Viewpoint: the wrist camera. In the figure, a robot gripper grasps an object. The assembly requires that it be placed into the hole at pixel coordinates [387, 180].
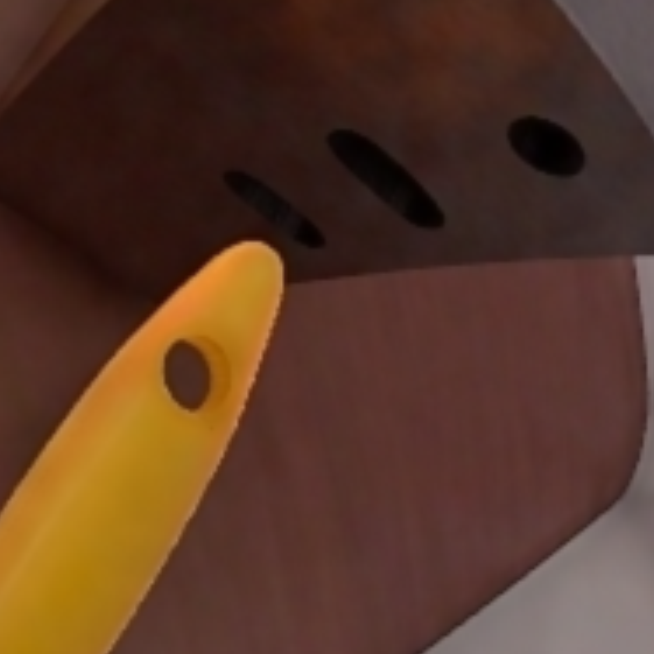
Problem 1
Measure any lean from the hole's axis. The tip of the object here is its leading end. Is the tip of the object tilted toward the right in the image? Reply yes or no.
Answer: yes
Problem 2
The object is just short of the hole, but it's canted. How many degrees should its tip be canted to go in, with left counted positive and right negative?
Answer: +3°
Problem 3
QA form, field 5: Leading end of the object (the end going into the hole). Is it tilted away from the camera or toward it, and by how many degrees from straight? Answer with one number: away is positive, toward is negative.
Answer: 6°
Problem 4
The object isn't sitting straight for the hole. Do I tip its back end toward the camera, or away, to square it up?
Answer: Away
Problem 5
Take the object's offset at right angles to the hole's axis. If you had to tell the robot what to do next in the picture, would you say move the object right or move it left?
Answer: I'd say move it right.
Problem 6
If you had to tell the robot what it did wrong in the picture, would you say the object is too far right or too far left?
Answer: I'd say it's too far left.
